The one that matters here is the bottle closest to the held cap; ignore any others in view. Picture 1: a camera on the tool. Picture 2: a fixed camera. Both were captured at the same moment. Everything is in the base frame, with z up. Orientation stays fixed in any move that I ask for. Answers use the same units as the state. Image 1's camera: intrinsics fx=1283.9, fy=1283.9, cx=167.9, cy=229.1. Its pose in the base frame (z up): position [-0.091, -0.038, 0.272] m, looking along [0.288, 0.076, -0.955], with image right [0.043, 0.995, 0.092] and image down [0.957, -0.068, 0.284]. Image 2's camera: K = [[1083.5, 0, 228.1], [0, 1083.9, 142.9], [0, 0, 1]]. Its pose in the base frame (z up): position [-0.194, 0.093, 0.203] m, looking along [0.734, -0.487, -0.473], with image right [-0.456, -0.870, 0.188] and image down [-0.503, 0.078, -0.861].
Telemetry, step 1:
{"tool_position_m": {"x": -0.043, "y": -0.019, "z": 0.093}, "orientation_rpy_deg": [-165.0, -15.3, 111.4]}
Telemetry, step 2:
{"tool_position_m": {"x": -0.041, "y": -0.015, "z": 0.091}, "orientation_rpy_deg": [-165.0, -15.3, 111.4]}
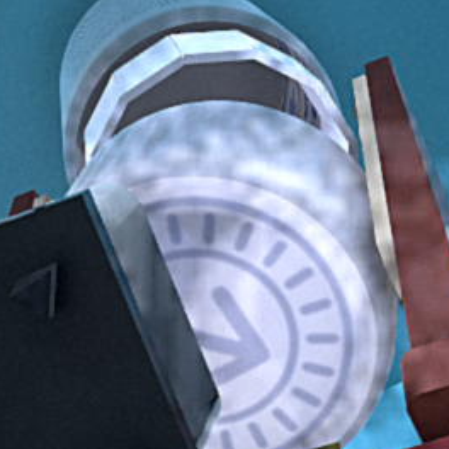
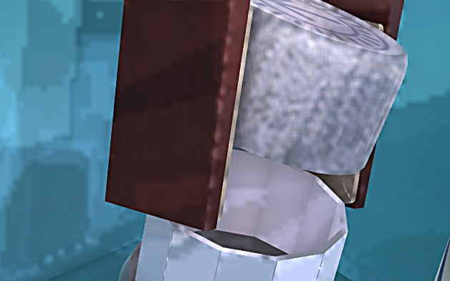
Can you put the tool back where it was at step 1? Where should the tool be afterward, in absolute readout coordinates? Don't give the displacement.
{"x": -0.043, "y": -0.019, "z": 0.093}
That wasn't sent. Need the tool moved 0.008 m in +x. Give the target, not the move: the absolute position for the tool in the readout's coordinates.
{"x": -0.033, "y": -0.015, "z": 0.091}
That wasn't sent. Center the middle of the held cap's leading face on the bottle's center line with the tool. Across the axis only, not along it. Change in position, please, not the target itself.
{"x": -0.007, "y": 0.002, "z": 0.000}
